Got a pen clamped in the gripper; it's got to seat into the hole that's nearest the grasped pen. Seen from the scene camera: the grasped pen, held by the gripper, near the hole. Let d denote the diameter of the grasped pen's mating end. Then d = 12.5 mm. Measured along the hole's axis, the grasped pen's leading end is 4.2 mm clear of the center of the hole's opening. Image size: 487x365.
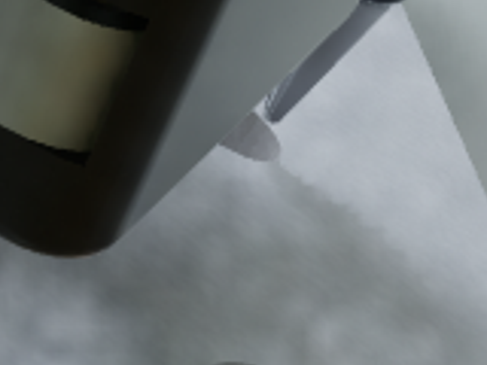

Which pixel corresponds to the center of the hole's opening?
(215, 111)

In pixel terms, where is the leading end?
(269, 119)

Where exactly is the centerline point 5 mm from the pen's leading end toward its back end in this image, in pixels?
(290, 84)

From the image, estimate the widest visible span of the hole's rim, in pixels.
158 px

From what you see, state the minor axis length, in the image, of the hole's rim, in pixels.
51 px

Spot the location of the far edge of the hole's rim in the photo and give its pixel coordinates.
(230, 91)

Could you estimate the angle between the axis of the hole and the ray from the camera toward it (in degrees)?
72 deg

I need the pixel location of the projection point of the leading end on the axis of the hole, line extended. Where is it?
(236, 82)

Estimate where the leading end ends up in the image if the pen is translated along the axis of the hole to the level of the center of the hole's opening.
(248, 148)

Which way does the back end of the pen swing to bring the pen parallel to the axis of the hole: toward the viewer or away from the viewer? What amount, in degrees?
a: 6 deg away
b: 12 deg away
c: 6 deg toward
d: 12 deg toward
a

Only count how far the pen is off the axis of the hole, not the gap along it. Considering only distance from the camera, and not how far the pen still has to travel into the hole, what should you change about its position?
Move it farther from the camera

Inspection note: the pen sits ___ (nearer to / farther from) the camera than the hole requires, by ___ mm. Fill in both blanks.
Nearer to, 4.0 mm

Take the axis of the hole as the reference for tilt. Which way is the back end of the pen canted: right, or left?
It's canted left.

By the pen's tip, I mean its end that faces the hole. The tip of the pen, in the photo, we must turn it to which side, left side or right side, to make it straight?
left

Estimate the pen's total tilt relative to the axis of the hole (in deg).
7 deg
